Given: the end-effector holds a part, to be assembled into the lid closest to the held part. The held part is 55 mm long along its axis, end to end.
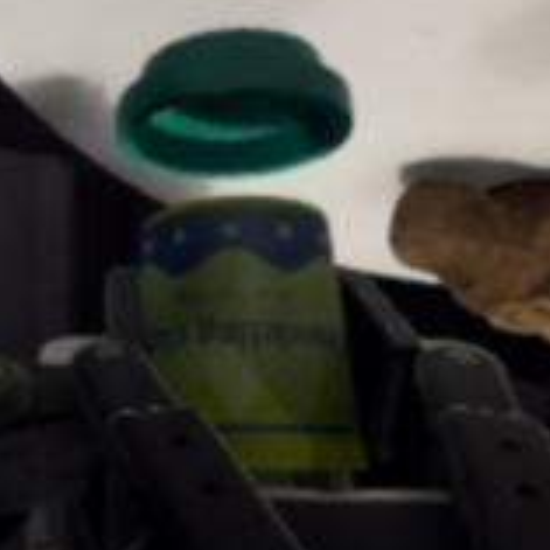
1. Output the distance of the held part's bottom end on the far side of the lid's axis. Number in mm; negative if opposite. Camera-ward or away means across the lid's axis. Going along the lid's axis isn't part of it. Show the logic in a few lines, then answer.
Leading end at [233, 222], lid at [231, 139]
Gap along the axis ≈ 20.7 mm
Pushed straight in, it lands at [230, 129]
Its miss has a component of 10.8 px toward the camera
Scale that way ≈ 1.82 px/mm
Offset = 10.8 / 1.82 = 5.9 mm
=> -5.9
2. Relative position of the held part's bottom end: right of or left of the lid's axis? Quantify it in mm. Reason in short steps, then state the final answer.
Leading end at [233, 222], lid at [231, 139]
Gap along the axis ≈ 20.7 mm
Pushed straight in, it lands at [230, 129]
Its miss has a component of 0.6 px left
Scale that way ≈ 4.73 px/mm
Offset = 0.6 / 4.73 = 0.1 mm
=> left, 0.1 mm
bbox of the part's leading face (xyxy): [143, 193, 327, 245]
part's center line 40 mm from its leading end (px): [241, 420]
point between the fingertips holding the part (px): [229, 307]
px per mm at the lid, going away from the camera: 1.8
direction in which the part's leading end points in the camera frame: [0.01, -0.97, 0.25]
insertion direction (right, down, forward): [0.02, -0.97, 0.25]
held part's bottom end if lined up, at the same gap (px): [234, 230]
